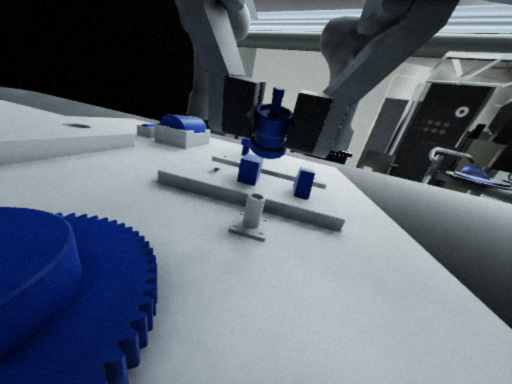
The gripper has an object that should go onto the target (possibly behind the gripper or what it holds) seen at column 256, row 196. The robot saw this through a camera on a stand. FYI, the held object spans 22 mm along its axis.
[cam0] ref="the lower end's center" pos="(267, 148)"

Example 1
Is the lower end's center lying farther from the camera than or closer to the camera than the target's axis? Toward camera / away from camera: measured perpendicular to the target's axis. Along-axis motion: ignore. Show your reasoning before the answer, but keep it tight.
Lower end at (267, 148), target at (256, 196)
Gap along the axis ≈ 22.4 mm
Pushed straight on, it lands at (256, 198)
Its miss has a component of 1.9 px closer to the camera
Scale that way ≈ 0.89 px/mm
Offset = 1.9 / 0.89 = 2.1 mm
=> Closer
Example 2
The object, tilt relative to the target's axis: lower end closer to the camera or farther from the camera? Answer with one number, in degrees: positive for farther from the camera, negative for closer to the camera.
24
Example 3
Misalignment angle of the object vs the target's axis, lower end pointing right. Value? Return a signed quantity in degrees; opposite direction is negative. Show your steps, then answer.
Lower end at (267, 148)
20 mm back along its center line: (277, 95)
If it were straight, that would be at (280, 93)
The difference has a component of 1.6 px left
At about 2.94 px/mm, that's 1.6 / 2.94 = 0.5 mm
Its tail end leans asin(0.5 / 20) = 1° that way, so its lower end points right
=> 1
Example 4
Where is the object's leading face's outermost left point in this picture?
(249, 145)
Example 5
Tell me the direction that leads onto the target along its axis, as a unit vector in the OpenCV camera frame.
[-0.20, 0.90, 0.38]
